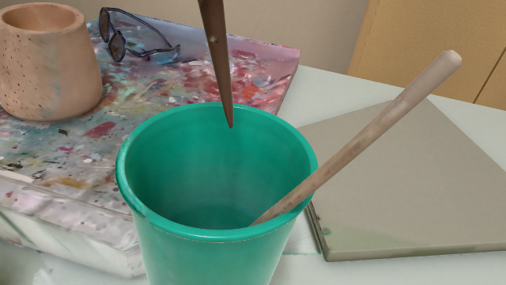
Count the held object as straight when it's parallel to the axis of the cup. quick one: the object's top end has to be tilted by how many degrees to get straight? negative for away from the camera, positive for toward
-2°
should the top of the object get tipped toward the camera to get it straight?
no
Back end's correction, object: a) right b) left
a
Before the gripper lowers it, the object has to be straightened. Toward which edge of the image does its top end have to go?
Right
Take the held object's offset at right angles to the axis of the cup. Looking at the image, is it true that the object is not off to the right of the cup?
No
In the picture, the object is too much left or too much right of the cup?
Too much right
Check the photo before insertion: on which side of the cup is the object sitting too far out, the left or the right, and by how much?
The right, 3.5 mm
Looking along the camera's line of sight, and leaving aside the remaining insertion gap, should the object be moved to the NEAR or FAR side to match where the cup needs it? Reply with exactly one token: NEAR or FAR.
FAR
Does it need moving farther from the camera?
Yes.
